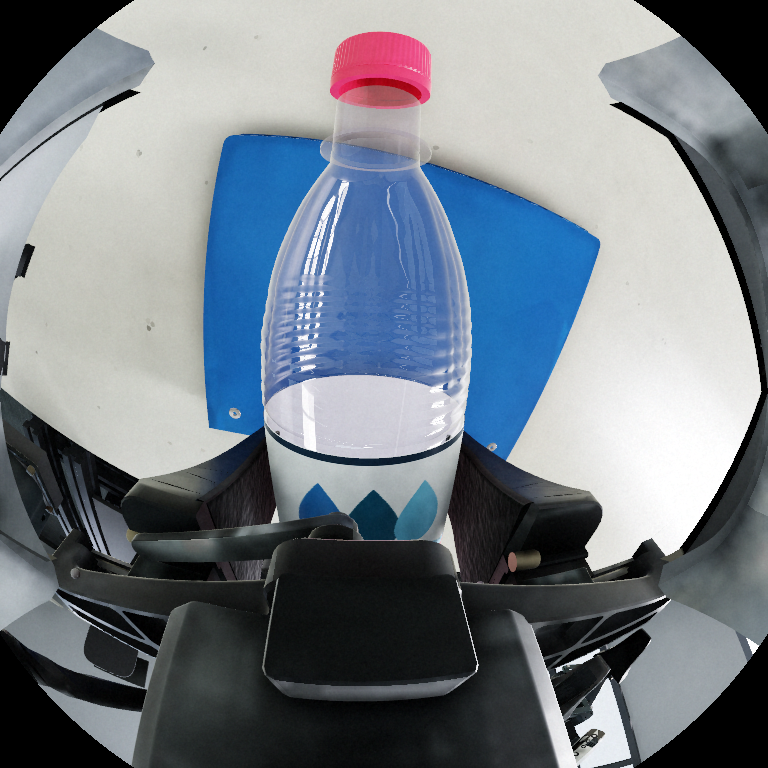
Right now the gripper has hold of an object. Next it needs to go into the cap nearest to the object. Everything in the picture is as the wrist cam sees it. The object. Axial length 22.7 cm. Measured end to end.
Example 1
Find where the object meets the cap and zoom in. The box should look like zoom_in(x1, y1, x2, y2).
zoom_in(190, 0, 560, 370)
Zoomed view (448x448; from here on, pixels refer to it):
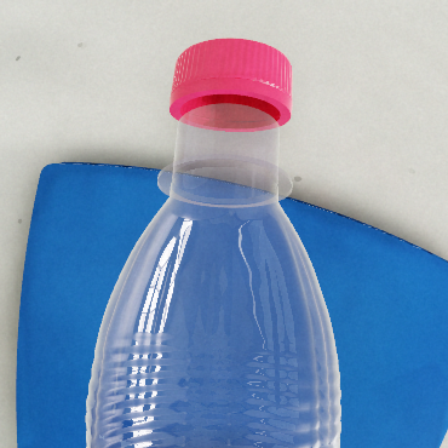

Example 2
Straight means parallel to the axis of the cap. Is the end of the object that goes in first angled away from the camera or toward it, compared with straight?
away

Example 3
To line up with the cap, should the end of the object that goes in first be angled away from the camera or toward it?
toward

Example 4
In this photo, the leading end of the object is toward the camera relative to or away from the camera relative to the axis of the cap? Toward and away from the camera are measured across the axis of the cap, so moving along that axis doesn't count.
toward

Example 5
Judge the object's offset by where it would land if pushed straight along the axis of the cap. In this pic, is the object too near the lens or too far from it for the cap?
Too near
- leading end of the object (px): [228, 129]
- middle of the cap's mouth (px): [230, 113]
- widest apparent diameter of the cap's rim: 101 px
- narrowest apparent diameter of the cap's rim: 35 px
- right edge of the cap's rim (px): [280, 117]
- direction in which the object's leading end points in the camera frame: [0.05, -0.95, -0.32]
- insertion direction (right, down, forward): [0.06, -0.87, -0.49]
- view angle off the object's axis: 58.5°
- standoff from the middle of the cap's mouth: 7 mm
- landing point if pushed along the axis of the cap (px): [230, 106]
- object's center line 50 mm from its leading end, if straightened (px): [216, 312]
